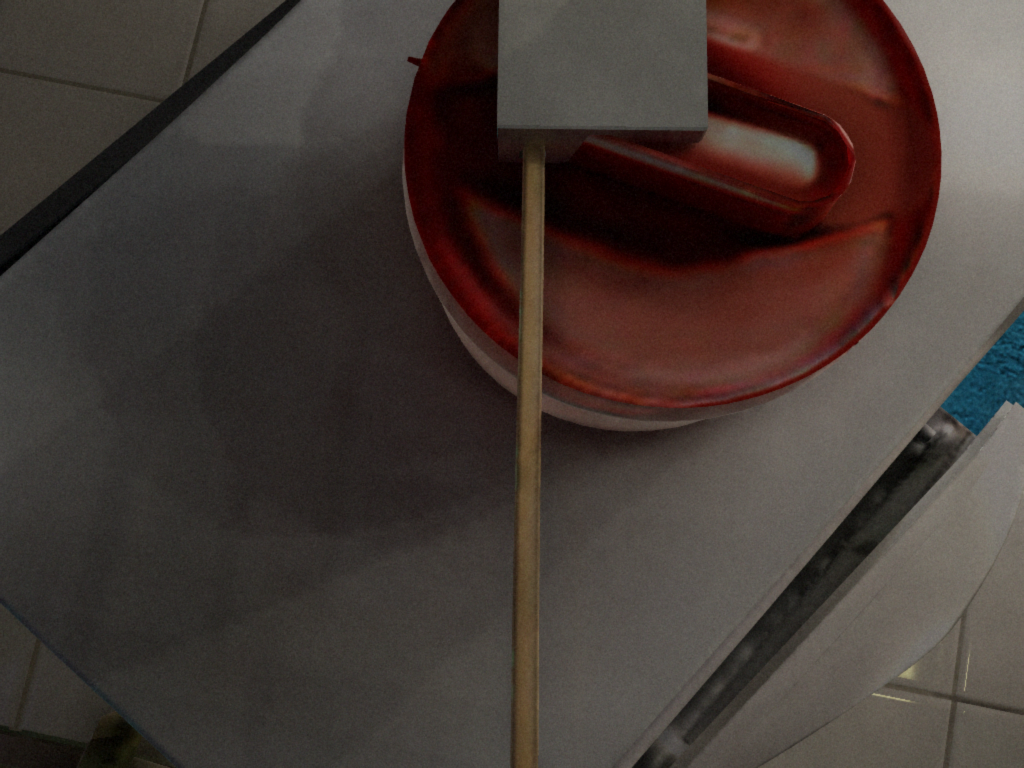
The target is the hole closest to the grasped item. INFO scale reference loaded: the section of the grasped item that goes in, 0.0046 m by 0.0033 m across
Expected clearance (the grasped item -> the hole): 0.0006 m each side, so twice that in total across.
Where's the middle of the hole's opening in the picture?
(532, 154)

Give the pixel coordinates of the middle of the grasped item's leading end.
(534, 148)

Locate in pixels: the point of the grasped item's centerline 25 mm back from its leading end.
(532, 256)

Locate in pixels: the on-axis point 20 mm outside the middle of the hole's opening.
(531, 242)

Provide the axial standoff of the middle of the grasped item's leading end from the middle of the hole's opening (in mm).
1

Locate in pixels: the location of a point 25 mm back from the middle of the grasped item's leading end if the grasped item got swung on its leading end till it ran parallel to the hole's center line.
(532, 262)

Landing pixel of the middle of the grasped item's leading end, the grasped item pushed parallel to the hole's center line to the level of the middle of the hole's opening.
(534, 142)

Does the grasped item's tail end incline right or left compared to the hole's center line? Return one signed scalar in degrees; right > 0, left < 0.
0

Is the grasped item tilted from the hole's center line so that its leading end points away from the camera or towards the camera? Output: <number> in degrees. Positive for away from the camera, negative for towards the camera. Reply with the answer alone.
+8

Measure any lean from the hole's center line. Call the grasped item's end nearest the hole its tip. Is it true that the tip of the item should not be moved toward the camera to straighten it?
No

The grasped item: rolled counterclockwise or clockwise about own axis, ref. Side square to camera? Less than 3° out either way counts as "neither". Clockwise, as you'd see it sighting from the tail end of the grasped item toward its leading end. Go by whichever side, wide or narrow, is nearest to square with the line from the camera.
clockwise

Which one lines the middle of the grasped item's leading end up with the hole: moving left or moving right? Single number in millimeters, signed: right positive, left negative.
0

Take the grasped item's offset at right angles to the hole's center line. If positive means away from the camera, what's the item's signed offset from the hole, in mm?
-6 mm

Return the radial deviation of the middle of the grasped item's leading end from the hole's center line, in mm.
6
